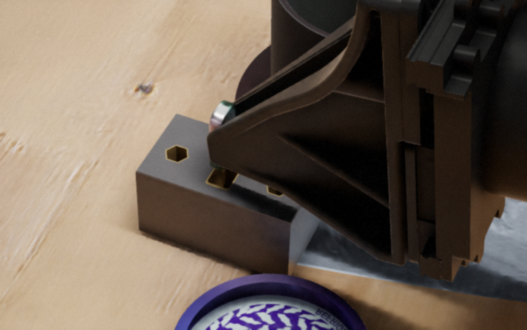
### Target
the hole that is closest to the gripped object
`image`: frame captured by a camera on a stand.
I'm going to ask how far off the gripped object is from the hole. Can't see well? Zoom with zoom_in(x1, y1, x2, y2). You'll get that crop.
zoom_in(170, 70, 320, 220)
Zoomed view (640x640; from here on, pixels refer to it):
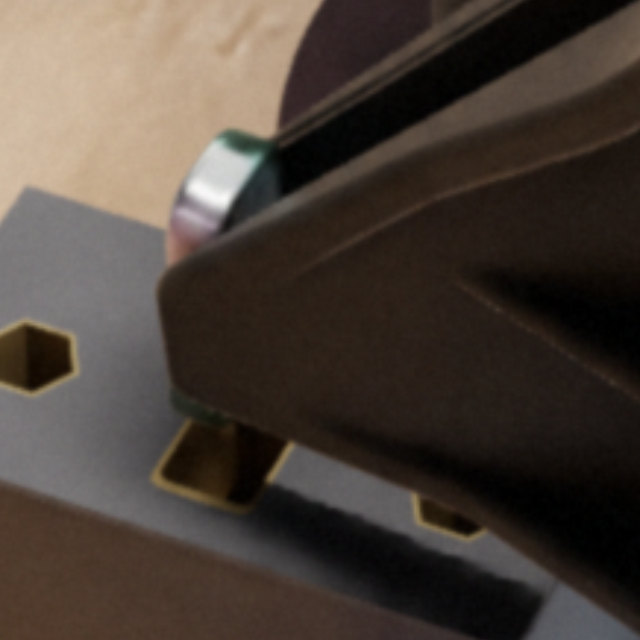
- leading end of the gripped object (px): (226, 392)
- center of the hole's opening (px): (243, 428)
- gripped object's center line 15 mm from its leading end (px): (225, 260)
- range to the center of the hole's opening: 47.7 cm
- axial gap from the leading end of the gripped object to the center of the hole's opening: 1.5 mm
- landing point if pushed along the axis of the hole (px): (226, 405)
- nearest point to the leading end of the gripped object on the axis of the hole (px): (243, 415)
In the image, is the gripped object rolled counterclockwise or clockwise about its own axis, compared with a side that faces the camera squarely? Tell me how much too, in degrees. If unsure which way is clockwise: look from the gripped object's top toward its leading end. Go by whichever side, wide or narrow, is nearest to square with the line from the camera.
27° clockwise
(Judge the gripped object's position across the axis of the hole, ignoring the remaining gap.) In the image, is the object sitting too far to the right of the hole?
No
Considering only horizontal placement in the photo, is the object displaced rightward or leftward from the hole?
It's displaced leftward.
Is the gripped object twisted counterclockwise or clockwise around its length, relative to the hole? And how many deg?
2° clockwise
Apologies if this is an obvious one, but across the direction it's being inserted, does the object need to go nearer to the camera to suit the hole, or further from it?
nearer
